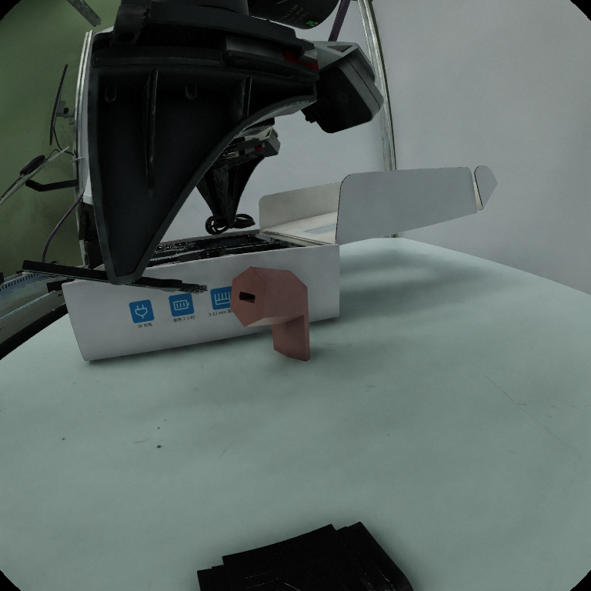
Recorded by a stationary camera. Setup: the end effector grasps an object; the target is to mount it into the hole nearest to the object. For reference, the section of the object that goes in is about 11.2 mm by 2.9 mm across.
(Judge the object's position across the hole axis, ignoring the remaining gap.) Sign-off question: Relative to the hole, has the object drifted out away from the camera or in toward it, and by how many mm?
In toward the camera, 3 mm

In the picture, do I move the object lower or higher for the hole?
Move it lower in the picture.

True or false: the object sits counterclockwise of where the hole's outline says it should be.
True.

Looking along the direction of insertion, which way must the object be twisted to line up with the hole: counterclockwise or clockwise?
clockwise

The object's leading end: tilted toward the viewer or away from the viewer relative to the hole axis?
Toward

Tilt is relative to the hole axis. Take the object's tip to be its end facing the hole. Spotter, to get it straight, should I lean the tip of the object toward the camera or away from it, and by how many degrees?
Away from the camera, 10°

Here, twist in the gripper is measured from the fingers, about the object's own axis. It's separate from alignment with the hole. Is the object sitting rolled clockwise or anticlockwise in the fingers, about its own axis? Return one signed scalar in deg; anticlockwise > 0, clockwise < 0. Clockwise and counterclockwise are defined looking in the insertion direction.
15

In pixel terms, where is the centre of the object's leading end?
[204, 290]

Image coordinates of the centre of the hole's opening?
[246, 297]

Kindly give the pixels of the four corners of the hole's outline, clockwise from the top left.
[239, 291], [255, 294], [254, 303], [238, 299]

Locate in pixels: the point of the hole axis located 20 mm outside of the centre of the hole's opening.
[215, 297]

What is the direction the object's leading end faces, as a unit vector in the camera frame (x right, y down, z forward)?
[0.75, 0.11, 0.65]

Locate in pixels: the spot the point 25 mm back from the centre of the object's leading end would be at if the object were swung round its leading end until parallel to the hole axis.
[152, 289]

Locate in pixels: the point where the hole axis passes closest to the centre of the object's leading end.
[200, 297]

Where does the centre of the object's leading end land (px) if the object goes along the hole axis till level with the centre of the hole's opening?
[250, 290]

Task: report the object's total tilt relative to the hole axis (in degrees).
11
